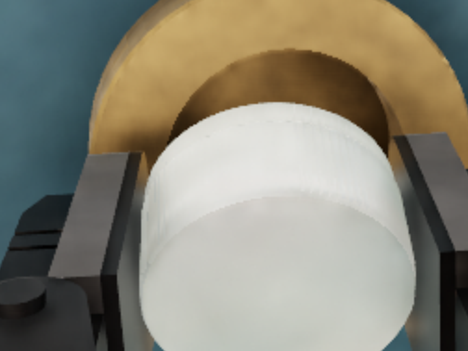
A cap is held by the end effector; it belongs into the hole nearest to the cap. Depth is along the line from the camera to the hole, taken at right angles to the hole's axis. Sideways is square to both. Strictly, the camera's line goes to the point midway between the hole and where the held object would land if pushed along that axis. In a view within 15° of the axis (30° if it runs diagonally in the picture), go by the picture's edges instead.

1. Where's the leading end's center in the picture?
(270, 201)
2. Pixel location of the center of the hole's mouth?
(287, 170)
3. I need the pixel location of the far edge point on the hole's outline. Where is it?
(339, 271)
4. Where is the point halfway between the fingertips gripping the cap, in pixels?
(273, 236)
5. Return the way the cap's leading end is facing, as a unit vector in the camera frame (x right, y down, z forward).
[-0.09, -0.61, 0.79]
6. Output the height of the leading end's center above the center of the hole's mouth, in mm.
13.1
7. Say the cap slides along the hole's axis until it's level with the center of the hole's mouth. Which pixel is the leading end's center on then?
(257, 172)
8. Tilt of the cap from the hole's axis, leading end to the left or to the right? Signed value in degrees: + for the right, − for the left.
14
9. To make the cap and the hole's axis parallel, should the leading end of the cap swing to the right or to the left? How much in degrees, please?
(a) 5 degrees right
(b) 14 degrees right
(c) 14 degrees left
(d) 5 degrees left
c
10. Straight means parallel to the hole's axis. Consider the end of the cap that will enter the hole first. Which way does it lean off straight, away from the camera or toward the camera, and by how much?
Toward the camera, 20°
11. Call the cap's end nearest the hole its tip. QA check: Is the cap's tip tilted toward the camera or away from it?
The tip is tilted 20° toward the camera.
